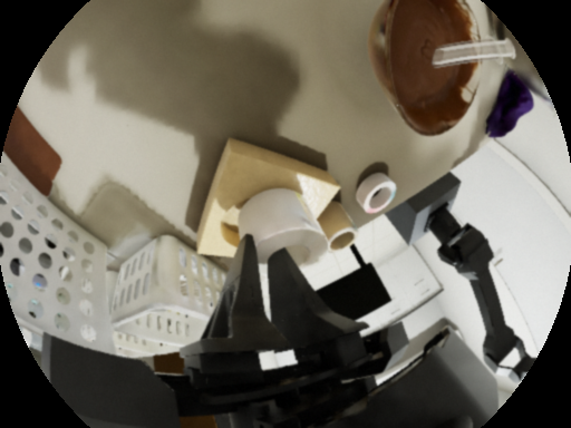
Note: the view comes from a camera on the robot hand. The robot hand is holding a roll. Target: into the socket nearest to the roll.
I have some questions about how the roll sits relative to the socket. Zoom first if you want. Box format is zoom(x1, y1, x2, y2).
zoom(170, 120, 340, 290)
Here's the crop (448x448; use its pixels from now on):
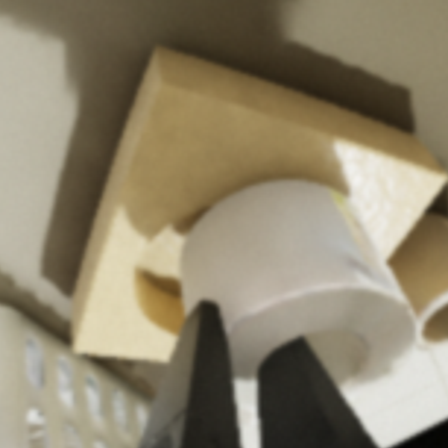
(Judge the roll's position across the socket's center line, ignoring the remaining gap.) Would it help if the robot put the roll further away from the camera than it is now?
Yes
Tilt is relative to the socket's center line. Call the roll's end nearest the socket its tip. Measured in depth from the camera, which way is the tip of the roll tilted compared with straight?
Away from the camera
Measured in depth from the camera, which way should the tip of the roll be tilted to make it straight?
Toward the camera
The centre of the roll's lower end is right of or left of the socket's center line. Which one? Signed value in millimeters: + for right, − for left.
14.8
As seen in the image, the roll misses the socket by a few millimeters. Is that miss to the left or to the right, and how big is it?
To the right, 14.8 mm
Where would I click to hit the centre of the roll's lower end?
[274, 260]
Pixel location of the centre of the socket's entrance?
[232, 279]
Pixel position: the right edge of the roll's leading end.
[365, 233]
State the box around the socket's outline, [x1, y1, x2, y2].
[133, 201, 326, 340]
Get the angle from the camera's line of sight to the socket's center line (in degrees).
48
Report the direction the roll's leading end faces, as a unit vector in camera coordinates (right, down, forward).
[-0.27, -0.65, 0.71]
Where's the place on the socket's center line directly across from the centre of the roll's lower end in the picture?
[234, 287]
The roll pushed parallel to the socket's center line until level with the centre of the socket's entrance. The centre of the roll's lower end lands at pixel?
[272, 253]
